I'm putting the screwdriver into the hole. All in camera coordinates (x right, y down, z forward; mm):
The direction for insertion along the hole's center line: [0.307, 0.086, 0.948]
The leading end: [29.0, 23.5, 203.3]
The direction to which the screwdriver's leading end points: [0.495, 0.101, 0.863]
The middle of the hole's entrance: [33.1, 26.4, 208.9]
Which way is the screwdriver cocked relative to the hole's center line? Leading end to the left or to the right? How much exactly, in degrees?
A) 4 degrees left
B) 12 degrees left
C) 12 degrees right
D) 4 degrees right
C

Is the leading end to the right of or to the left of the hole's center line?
left

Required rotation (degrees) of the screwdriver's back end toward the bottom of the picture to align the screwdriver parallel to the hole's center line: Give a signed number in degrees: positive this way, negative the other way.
1

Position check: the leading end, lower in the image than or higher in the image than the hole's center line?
higher
